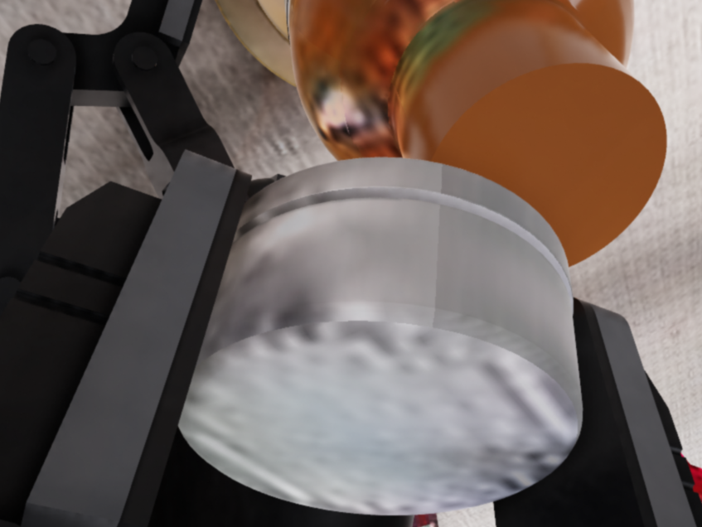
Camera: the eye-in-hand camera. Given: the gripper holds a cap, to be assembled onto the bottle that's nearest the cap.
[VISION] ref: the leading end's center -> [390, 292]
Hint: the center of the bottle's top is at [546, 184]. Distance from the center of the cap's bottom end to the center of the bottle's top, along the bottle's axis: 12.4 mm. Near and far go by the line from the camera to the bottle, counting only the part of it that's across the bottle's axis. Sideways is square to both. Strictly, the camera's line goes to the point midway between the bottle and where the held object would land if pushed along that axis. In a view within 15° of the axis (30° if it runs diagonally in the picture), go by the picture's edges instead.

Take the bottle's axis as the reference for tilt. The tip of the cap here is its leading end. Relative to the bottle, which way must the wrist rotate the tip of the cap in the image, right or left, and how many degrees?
Left, 15 degrees
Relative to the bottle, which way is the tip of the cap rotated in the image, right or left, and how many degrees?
Right, 15 degrees
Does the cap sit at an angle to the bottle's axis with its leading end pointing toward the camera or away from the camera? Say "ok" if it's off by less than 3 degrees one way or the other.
ok
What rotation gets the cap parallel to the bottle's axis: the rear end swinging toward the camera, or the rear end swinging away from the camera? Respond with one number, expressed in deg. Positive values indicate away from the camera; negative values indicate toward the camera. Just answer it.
-1
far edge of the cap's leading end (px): [449, 379]
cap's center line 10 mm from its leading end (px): [386, 365]
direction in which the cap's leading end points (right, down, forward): [0.03, -0.74, 0.67]
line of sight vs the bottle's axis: 42 degrees
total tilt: 15 degrees
